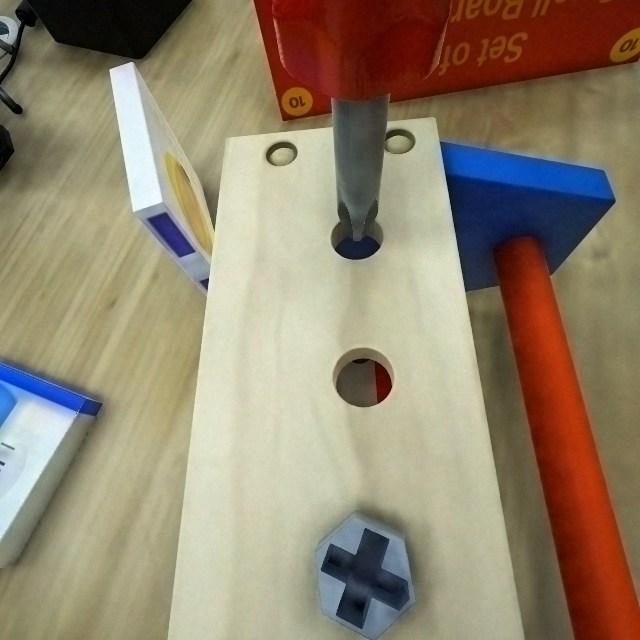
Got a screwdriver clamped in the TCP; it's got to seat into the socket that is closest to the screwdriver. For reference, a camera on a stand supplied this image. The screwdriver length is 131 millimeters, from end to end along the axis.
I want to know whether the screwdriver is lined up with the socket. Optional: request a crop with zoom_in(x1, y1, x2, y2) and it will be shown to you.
zoom_in(310, 130, 460, 280)
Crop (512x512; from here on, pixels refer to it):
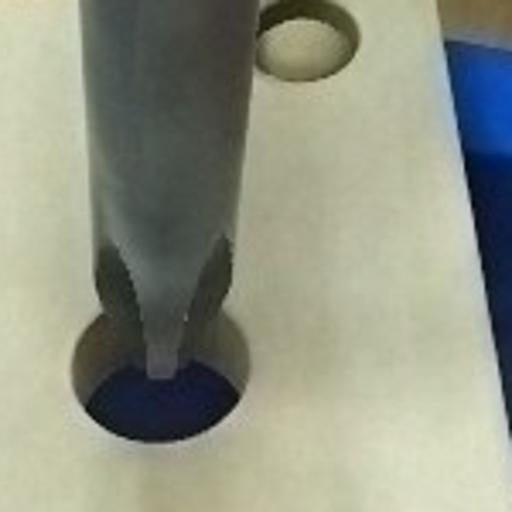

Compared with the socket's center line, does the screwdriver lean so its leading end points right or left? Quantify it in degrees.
Left, 2°

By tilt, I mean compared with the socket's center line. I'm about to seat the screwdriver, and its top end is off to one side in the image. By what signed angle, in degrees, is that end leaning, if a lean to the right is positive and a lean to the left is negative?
2°

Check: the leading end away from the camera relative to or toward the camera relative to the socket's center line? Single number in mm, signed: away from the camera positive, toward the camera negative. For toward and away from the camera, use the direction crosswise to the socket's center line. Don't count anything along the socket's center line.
-0.3

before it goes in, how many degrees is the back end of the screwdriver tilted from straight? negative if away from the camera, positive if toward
+2°

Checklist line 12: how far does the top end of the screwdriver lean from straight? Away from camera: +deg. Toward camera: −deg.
-2°
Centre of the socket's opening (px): [159, 365]
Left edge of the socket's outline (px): [71, 371]
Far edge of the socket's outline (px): [156, 292]
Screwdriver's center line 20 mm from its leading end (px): [164, 196]
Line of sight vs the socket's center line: 35°
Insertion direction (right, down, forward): [0.12, 0.38, 0.92]
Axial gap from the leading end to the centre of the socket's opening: 1.1 mm
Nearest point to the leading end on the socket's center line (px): [159, 357]
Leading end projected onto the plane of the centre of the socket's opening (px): [161, 367]
